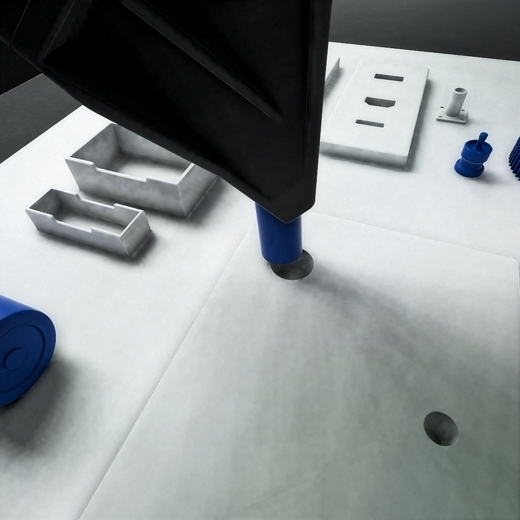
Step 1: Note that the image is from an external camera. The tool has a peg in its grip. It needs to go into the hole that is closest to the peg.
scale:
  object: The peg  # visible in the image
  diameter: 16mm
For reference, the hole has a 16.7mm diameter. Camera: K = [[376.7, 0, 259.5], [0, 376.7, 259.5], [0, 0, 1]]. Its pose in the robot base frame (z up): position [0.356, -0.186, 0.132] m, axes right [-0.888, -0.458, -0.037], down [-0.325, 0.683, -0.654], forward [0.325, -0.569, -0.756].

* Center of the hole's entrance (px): (291,262)
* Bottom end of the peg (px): (281,250)
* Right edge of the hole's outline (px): (313,263)
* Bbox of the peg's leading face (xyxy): [261, 237, 302, 265]
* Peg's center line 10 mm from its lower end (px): (280,231)
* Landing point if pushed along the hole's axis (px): (281,256)
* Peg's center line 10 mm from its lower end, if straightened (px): (281,232)

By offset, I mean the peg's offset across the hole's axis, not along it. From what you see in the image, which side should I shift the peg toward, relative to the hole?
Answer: The right

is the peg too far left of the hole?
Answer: yes

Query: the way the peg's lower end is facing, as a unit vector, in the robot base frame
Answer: [-0.09, 0.04, -1.00]

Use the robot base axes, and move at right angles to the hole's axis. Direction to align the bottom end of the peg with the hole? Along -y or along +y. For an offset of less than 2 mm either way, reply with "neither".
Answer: neither

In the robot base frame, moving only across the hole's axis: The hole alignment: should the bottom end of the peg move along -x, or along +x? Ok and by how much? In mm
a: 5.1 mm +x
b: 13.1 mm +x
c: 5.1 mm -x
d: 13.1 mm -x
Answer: c

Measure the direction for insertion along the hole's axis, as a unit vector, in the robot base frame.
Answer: [0.00, 0.00, -1.00]

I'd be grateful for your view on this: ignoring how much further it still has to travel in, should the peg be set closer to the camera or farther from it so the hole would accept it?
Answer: closer
